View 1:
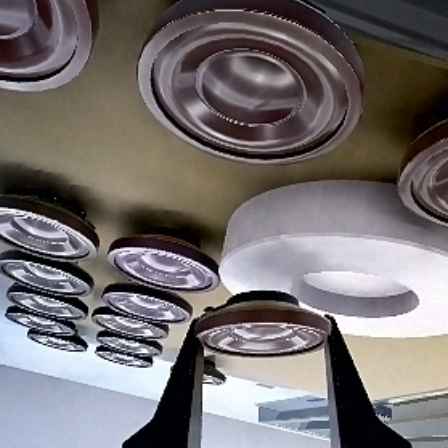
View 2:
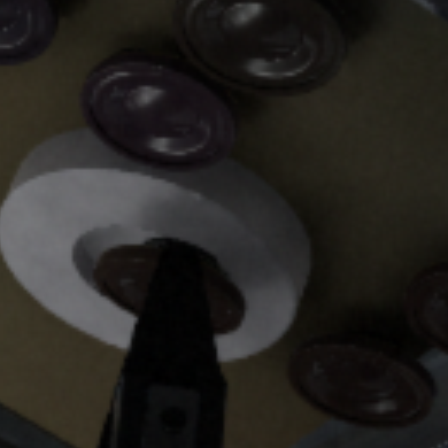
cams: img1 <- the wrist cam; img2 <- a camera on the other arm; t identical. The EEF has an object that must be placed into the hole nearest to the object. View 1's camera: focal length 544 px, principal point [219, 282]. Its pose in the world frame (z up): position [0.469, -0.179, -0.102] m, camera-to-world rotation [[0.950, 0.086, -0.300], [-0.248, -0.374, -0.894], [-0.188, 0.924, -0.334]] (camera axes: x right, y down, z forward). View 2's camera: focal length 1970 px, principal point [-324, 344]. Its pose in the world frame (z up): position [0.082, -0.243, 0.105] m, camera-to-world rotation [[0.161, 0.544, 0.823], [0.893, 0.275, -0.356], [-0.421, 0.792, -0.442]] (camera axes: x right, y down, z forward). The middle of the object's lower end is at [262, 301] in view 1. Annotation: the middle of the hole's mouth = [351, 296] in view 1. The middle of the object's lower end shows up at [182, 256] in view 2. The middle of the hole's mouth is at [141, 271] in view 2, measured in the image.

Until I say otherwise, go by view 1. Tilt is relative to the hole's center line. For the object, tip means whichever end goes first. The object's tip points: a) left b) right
a

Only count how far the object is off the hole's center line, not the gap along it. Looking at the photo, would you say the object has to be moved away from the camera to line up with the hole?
Yes
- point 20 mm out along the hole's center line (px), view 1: [342, 372]
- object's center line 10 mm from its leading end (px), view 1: [262, 340]
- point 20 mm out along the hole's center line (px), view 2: [112, 341]
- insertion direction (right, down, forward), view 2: [0.42, -0.79, 0.44]
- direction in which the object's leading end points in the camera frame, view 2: [0.41, -0.87, 0.28]
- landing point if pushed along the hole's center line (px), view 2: [192, 231]
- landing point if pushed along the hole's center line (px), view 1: [267, 273]

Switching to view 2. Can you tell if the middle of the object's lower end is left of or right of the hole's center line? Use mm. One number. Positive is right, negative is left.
7.2
